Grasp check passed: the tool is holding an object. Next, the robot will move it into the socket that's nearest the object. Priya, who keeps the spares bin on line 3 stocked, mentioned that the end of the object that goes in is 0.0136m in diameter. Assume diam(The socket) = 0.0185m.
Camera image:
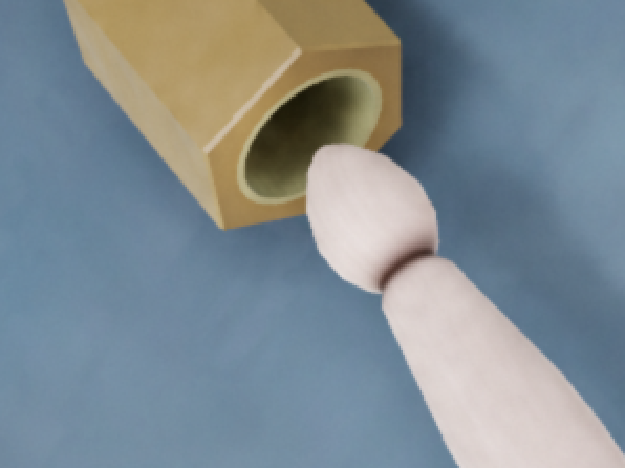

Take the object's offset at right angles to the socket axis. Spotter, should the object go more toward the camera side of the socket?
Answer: No

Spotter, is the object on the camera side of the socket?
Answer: Yes

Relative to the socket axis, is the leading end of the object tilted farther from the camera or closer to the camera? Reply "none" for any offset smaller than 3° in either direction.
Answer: Farther

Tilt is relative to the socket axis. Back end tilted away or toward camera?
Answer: toward

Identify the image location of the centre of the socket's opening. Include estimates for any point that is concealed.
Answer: (311, 139)

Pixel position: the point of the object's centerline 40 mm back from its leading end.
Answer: (511, 414)

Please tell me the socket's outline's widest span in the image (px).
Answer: 158 px

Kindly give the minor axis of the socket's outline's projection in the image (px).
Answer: 84 px

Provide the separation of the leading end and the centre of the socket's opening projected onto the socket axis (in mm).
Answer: 3 mm

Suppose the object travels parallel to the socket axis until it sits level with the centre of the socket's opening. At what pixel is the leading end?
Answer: (307, 133)

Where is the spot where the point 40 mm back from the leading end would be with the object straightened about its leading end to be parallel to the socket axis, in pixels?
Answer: (540, 402)
